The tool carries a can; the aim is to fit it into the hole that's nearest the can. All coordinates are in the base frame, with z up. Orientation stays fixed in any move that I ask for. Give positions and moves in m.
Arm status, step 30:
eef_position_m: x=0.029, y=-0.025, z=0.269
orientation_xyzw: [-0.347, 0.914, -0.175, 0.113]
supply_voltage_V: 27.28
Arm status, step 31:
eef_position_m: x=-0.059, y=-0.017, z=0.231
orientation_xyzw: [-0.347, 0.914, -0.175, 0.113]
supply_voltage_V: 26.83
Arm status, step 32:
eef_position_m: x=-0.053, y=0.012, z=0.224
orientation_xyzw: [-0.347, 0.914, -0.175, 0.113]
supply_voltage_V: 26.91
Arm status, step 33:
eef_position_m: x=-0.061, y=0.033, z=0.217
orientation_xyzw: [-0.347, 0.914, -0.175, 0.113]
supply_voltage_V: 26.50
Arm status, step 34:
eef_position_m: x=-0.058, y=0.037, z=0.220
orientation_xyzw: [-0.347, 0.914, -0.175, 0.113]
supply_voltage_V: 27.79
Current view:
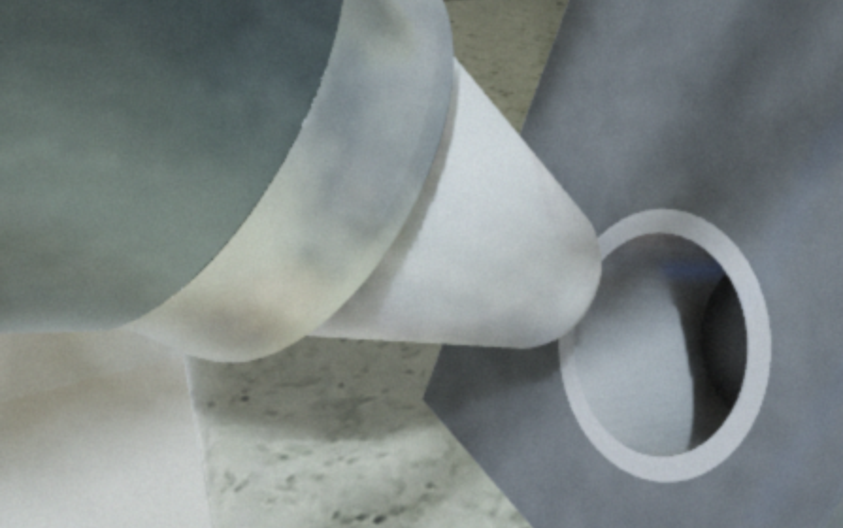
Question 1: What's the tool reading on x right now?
-0.058 m

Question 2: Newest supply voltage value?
27.79 V
